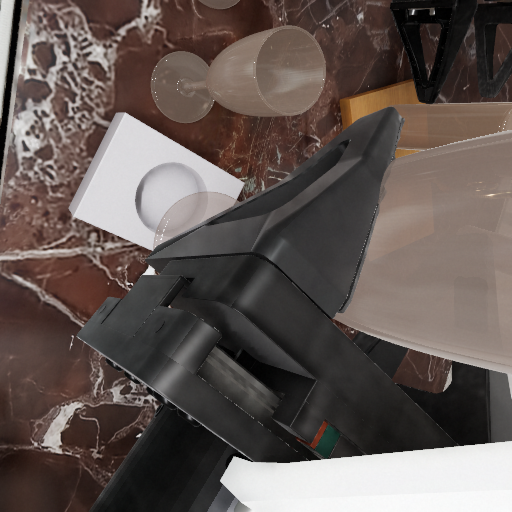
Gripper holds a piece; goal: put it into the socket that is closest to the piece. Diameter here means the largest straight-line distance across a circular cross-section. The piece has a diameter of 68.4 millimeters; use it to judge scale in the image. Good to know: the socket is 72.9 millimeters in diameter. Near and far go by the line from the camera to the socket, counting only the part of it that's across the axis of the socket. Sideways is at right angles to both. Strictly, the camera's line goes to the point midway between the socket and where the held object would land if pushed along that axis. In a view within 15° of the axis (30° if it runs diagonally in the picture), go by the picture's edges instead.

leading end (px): (210, 249)
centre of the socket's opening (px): (172, 200)
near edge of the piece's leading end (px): (159, 221)
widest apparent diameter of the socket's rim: 75 px
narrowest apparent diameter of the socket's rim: 72 px
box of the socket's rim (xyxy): [135, 162, 207, 236]
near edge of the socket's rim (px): (140, 180)
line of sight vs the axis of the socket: 19°
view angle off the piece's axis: 21°
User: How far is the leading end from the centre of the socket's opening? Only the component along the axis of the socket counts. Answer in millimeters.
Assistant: Hard to tell from this far: about 150 to 197 mm. A closer look would settle it.
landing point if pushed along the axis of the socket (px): (137, 199)
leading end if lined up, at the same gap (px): (261, 248)
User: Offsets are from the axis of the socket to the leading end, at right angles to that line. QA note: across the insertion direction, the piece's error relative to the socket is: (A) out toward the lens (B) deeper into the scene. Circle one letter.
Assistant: A
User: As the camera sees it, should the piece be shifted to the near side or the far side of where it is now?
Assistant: the far side
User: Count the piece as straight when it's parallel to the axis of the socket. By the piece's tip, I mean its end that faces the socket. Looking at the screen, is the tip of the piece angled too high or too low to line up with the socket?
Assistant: Too low
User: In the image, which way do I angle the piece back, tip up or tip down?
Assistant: Tip up
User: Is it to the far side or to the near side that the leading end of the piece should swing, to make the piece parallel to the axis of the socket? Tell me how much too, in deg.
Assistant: 8° to the near side
